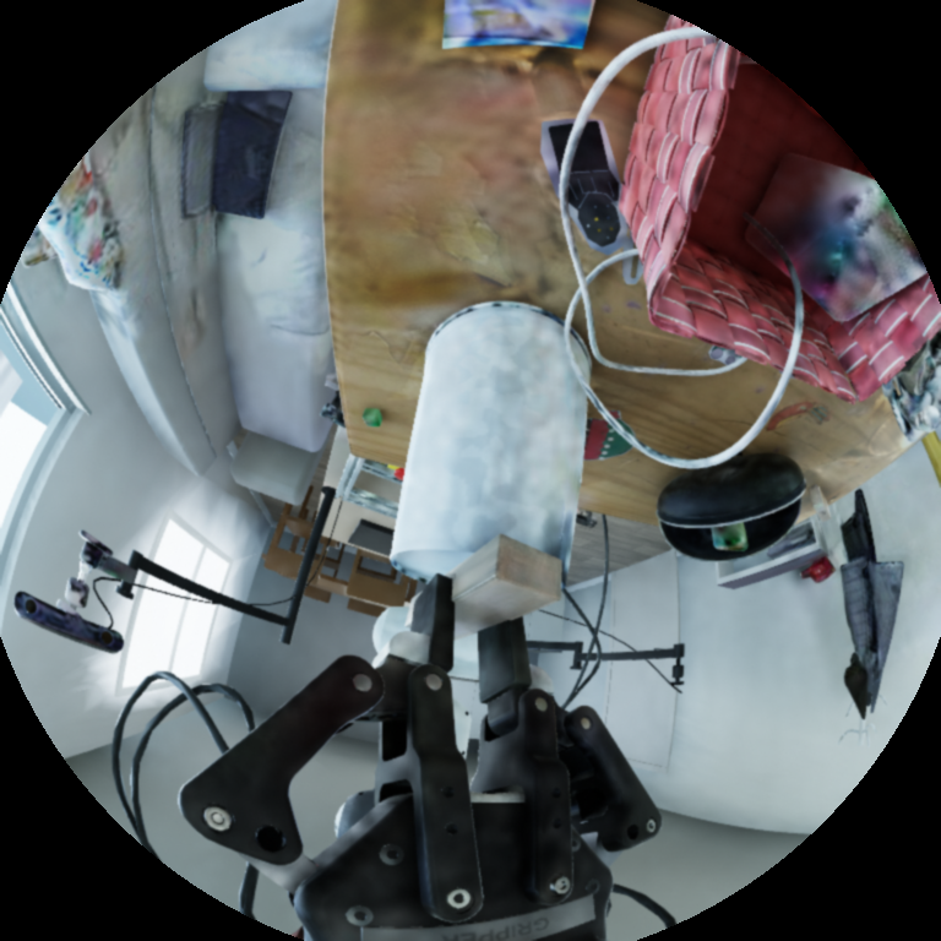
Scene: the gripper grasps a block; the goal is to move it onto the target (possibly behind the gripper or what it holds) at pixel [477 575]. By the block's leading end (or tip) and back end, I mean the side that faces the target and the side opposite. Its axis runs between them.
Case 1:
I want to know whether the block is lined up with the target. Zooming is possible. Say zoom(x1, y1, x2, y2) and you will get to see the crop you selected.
zoom(250, 290, 720, 760)
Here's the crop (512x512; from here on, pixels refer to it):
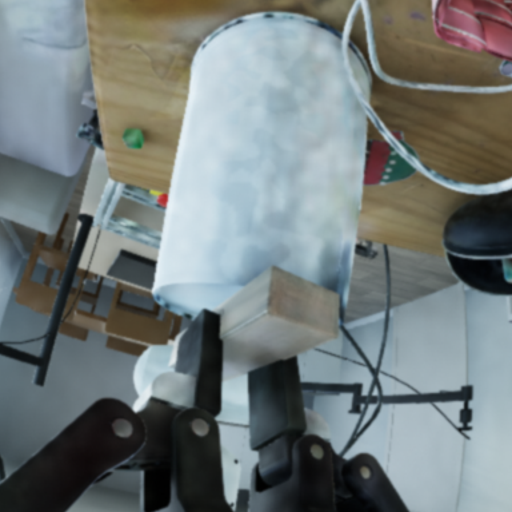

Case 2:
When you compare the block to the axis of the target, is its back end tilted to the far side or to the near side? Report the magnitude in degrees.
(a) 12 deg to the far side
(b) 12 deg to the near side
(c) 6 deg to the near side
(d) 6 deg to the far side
b

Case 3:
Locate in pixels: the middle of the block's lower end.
[243, 320]

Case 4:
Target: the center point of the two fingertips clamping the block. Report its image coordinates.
[236, 341]

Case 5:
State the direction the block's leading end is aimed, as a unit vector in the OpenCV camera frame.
[0.16, -0.71, 0.68]

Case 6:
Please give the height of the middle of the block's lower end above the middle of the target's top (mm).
9.5

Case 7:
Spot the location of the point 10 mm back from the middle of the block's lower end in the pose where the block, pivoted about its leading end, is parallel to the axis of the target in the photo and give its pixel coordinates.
[239, 347]

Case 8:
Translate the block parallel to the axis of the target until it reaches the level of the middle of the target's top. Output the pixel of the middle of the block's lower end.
[247, 295]
